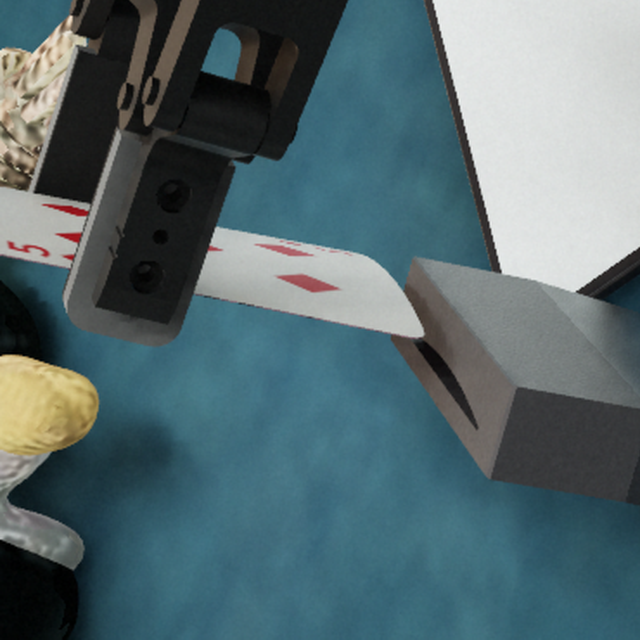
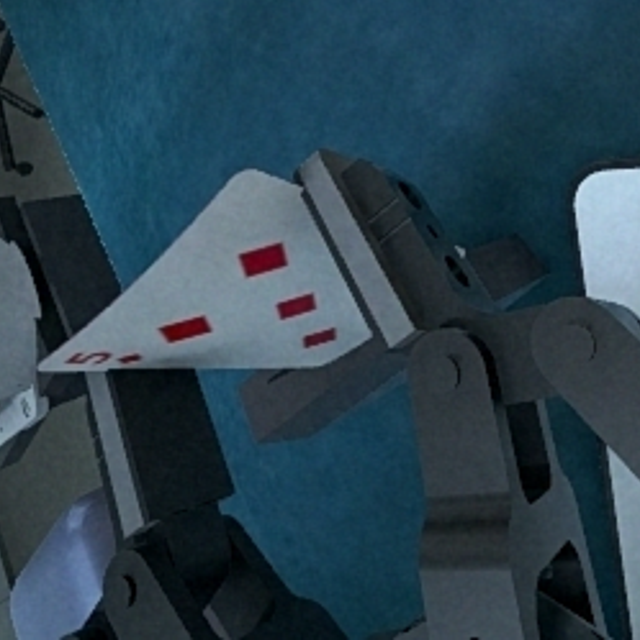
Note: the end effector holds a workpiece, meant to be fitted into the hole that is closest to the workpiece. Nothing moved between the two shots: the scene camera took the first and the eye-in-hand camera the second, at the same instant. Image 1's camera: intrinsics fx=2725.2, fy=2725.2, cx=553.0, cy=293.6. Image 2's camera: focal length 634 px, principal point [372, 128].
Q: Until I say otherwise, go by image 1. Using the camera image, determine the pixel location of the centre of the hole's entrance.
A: [443, 371]
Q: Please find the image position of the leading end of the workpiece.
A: [395, 289]
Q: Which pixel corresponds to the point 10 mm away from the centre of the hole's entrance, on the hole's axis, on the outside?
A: [395, 363]
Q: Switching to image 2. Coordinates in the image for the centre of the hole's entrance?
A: [335, 335]
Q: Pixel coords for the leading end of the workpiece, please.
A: [393, 315]
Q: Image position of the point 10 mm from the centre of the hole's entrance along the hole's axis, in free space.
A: [315, 333]
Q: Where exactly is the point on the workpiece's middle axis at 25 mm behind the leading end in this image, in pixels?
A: [342, 308]
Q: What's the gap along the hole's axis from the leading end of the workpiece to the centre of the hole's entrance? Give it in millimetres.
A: 7 mm
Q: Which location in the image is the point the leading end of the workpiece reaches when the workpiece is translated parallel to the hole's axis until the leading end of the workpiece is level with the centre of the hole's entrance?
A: [405, 317]
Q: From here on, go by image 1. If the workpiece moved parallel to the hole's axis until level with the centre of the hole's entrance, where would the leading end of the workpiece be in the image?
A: [427, 295]
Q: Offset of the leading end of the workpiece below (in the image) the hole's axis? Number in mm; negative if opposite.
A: -14
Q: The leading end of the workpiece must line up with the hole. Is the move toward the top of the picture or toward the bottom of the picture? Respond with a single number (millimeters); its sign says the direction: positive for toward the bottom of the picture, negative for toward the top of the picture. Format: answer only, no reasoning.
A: 14
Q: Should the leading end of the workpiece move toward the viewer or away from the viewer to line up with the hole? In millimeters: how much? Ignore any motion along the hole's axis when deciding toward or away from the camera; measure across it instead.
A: toward, 19 mm
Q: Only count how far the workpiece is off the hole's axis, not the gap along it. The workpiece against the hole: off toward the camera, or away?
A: away
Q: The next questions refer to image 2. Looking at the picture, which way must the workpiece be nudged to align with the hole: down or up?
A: Down
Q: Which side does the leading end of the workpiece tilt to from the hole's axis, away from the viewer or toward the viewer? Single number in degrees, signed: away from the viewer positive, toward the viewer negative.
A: 0
